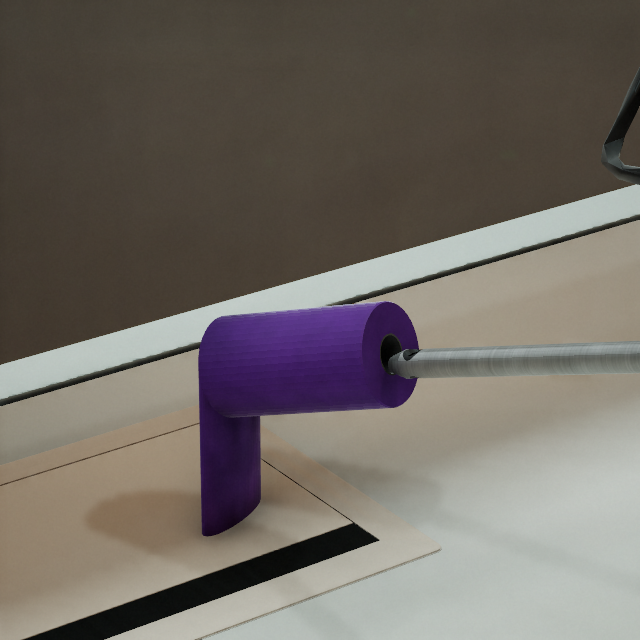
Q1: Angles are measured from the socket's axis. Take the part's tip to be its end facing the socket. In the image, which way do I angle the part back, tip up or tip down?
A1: Tip down

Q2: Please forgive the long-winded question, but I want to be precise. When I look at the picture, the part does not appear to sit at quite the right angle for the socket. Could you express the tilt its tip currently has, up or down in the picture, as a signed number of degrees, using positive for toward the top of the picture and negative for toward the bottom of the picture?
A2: +1.5°

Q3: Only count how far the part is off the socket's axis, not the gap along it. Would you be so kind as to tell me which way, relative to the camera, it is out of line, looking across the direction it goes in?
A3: Toward the camera

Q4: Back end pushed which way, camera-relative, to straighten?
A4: Away from the camera.

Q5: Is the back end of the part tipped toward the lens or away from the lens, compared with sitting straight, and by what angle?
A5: Toward the lens, 15.1°

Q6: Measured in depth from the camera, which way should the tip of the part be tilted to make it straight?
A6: Toward the camera

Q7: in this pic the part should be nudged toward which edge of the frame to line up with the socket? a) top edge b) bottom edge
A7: a
